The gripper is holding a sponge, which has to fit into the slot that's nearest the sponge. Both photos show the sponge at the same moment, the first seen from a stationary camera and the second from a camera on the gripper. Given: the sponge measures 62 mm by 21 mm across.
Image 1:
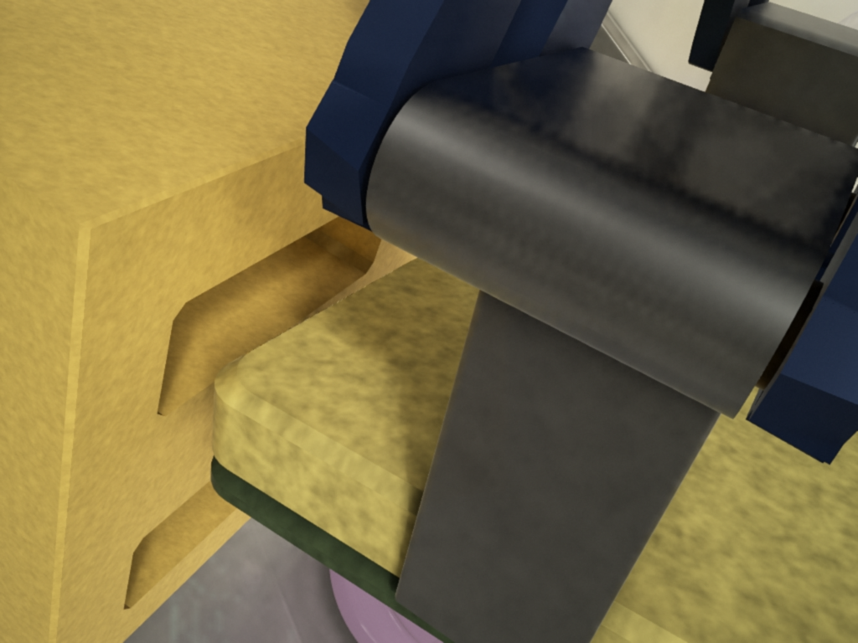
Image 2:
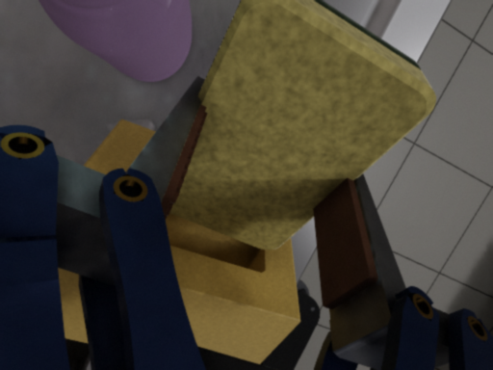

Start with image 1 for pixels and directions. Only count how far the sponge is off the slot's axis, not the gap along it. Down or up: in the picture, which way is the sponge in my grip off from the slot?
down
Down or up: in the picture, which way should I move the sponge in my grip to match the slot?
up
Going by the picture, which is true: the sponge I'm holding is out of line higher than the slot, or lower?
lower
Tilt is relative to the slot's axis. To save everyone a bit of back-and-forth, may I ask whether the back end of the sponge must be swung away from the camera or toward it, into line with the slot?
Away
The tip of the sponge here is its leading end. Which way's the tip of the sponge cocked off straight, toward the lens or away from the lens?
Away
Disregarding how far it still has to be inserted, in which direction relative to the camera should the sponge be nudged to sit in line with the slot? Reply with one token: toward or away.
toward
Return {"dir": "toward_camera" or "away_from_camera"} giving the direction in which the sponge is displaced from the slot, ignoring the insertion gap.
{"dir": "away_from_camera"}
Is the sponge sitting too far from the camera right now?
Yes
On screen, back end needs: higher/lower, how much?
Lower, 4.6°
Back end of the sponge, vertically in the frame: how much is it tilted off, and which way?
4.6°, up
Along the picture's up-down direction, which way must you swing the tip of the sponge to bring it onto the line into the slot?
Upward
